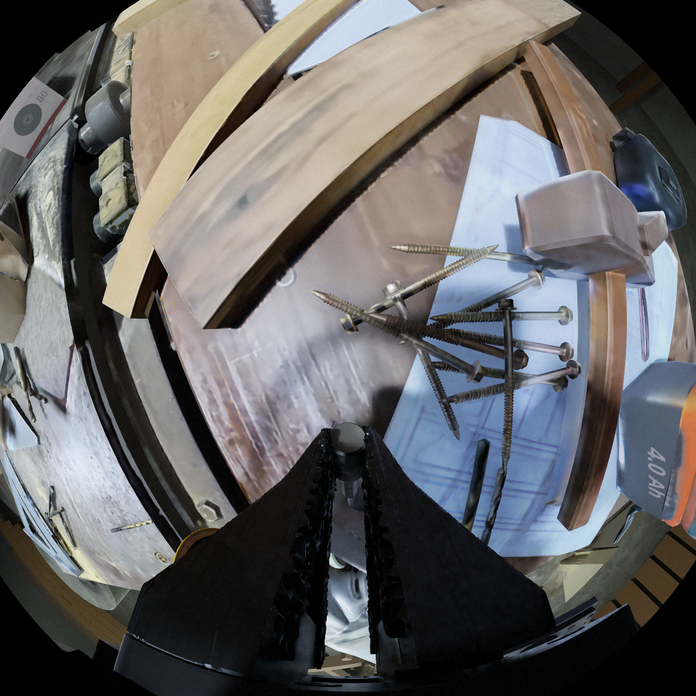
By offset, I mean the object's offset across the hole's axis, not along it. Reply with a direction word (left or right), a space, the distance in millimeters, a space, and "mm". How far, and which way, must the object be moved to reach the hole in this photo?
right 5.7 mm
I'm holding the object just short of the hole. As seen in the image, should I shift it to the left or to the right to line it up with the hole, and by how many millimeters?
To the right, 5.7 mm
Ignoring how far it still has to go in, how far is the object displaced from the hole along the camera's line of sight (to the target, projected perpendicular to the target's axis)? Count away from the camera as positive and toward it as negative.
+1.5 mm
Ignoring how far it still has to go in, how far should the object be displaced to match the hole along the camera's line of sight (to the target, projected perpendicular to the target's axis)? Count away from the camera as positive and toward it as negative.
-1.5 mm
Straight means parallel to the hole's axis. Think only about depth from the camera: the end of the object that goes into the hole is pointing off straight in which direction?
Away from the camera
